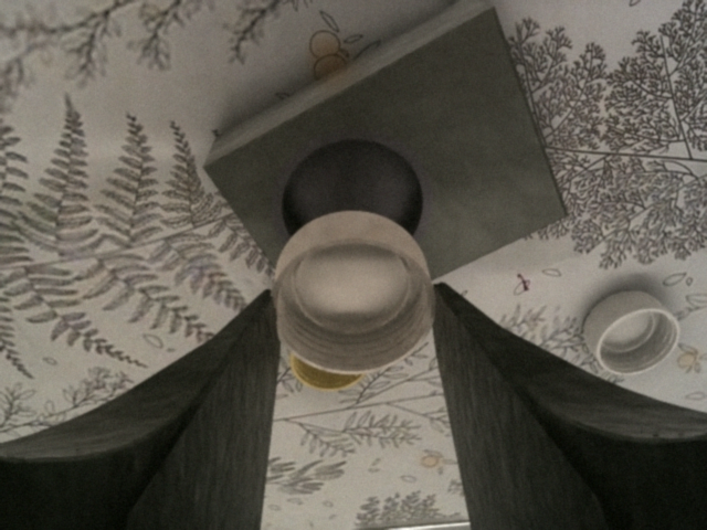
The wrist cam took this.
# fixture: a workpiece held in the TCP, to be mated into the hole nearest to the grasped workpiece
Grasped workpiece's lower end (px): [351, 275]
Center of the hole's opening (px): [353, 208]
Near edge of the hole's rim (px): [342, 140]
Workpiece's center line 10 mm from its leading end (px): [352, 296]
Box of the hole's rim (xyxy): [281, 139, 422, 269]
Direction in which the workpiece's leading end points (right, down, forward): [-0.02, -0.52, 0.86]
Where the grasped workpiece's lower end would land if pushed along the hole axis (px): [346, 239]

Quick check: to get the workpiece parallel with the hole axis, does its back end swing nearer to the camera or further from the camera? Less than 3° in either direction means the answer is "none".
none

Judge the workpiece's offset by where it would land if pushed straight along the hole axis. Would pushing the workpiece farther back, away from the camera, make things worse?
Yes

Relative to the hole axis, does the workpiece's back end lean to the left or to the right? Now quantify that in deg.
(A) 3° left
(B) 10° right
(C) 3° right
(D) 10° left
A

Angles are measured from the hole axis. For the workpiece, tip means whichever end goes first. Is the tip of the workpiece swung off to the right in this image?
Yes.

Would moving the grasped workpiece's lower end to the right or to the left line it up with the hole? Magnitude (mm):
3.5 mm right

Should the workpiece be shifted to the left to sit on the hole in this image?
No
